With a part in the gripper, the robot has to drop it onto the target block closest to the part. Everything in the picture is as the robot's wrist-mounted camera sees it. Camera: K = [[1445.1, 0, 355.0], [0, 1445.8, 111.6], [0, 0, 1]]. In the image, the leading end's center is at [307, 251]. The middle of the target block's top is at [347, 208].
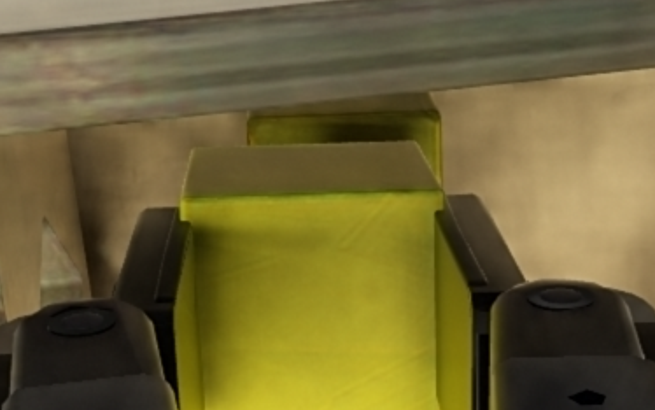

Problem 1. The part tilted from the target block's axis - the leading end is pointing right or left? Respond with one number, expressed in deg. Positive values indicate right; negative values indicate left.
-1
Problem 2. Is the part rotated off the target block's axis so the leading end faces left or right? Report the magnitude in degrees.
1° left
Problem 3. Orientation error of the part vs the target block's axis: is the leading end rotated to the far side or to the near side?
far side
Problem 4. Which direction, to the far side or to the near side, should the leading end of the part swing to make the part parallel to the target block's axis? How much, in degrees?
4° to the near side
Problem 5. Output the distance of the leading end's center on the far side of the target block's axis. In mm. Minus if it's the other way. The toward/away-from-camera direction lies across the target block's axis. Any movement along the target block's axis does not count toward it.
-4
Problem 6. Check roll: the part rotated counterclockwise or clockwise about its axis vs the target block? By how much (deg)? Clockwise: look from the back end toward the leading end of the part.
1° clockwise
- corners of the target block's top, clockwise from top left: [245, 119], [442, 111], [445, 293], [254, 302]
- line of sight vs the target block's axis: 19°
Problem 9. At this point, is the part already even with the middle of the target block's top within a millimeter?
no
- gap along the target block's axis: 28 mm
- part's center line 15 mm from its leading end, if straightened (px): [309, 294]
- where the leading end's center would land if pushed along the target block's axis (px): [303, 185]
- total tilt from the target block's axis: 5°
